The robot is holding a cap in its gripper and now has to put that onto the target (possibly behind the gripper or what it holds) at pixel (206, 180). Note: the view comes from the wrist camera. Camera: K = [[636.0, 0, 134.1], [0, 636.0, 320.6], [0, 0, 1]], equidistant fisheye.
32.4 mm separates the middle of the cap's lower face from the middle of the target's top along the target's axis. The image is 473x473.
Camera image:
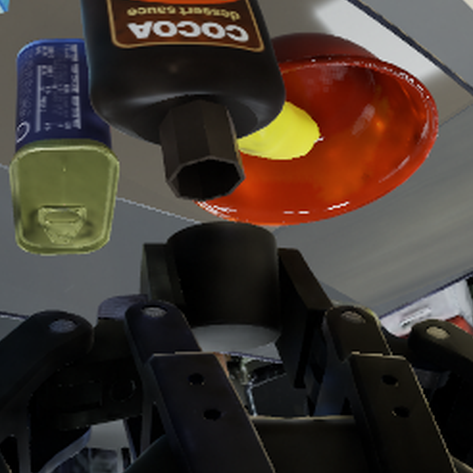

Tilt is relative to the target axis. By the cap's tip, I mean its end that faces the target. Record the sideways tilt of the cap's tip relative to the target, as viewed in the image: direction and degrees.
Right, 7°

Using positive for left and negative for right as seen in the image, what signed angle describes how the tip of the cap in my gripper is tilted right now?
-7°

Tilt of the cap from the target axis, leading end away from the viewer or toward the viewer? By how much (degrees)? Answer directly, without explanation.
toward, 5°

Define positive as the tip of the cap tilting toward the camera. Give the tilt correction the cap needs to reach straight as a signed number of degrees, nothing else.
-5

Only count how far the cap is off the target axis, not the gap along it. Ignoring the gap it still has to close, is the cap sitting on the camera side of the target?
Yes

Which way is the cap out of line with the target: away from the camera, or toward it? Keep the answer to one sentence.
It is out of line toward the camera.

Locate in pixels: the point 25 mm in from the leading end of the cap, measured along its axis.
(223, 334)

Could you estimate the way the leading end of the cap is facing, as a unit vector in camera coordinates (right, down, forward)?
[0.01, -0.96, 0.28]

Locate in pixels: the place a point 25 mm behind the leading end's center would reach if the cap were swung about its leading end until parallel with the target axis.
(234, 330)

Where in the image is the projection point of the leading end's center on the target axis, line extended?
(221, 271)

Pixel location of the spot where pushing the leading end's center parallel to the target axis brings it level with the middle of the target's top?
(203, 149)
